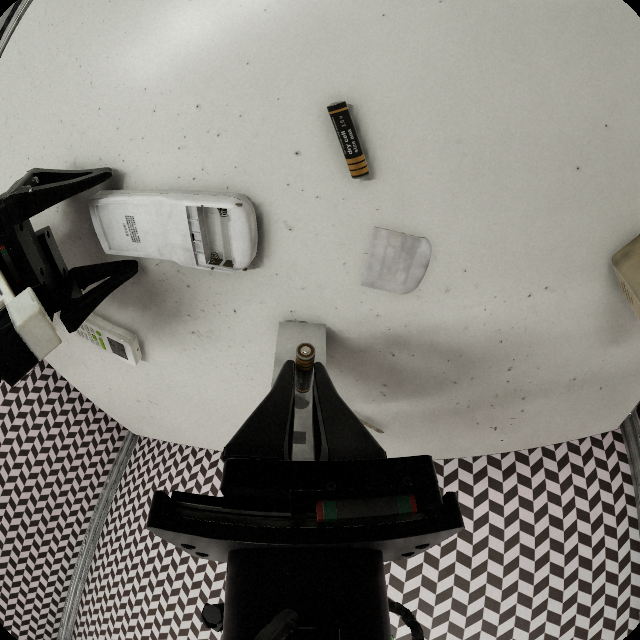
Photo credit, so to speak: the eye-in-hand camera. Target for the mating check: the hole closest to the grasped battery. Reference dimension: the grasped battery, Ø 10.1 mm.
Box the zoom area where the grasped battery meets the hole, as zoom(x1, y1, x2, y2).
zoom(250, 330, 350, 430)
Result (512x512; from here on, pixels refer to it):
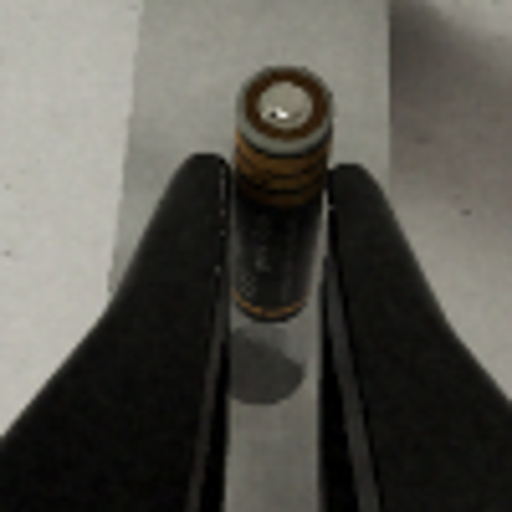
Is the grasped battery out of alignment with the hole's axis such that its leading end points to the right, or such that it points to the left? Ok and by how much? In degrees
1 degree left
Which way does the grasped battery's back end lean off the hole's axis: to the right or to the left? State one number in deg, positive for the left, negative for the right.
-1
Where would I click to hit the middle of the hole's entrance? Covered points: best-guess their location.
(259, 364)
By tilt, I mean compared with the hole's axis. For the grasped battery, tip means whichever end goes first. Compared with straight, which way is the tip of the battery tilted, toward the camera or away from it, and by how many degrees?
Away from the camera, 5°
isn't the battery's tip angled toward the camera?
no
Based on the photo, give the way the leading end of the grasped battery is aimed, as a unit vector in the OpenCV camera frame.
[-0.09, 0.62, 0.78]
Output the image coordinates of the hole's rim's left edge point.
(212, 361)
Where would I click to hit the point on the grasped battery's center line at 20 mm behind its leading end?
(276, 213)
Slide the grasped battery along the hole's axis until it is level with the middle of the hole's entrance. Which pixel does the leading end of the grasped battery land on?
(267, 346)
